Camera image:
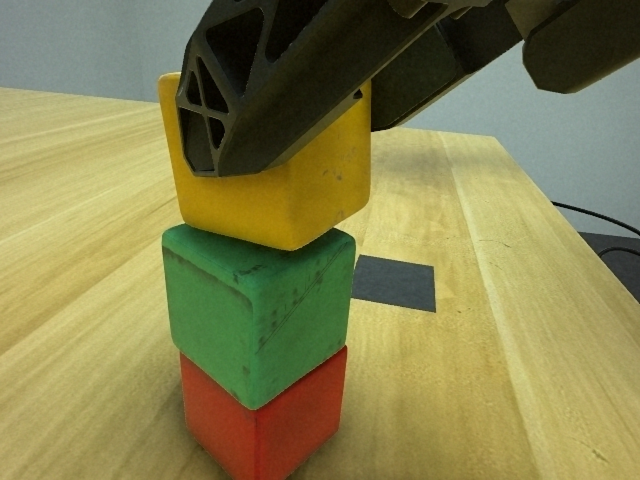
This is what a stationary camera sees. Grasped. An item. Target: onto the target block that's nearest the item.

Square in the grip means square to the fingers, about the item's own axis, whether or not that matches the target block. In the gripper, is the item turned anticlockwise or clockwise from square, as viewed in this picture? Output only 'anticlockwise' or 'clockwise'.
anticlockwise
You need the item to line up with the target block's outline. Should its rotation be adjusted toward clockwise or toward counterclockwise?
It should be adjusted toward clockwise.
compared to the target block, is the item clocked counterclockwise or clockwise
counterclockwise
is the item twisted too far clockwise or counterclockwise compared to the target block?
counterclockwise
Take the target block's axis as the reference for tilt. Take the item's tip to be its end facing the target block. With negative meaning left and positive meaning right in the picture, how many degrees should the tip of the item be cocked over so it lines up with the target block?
-6°
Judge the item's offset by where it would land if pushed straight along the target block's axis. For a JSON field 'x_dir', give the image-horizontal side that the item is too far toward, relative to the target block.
right
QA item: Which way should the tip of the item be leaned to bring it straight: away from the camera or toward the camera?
The tip should be leaned 2° away from the camera.
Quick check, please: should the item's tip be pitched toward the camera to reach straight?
No
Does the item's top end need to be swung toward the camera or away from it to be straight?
The top end needs to be swung toward the camera.
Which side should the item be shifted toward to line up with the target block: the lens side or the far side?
the lens side
